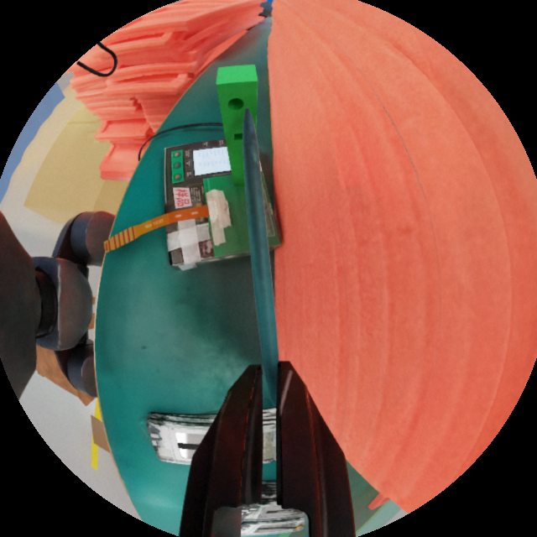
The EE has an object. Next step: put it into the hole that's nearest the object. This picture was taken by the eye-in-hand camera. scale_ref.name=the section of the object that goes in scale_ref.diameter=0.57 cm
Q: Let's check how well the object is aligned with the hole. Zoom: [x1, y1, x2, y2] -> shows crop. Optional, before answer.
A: [190, 70, 290, 170]
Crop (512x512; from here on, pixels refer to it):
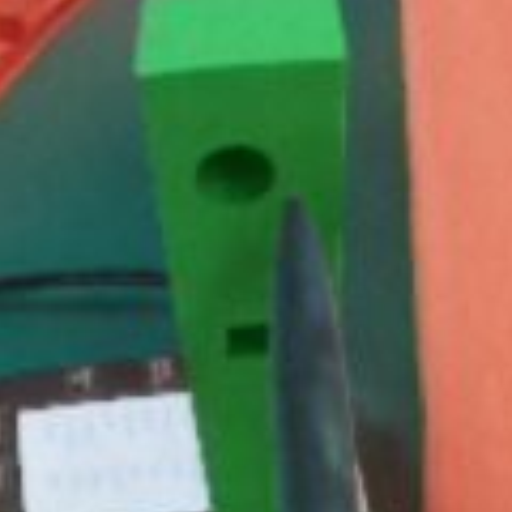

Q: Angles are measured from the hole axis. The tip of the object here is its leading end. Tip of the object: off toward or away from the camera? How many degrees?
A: Toward, 3°

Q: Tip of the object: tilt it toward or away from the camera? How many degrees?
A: Away, 3°

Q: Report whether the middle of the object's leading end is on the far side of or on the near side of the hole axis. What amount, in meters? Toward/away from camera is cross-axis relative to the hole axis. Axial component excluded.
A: 0.0008 m to the near side

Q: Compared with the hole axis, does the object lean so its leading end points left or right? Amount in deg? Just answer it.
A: 0°

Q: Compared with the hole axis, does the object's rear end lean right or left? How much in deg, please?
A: 0°
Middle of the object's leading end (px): [292, 200]
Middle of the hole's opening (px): [235, 175]
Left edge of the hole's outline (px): [194, 180]
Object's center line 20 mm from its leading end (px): [303, 340]
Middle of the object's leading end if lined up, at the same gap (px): [236, 210]
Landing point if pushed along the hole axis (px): [289, 165]
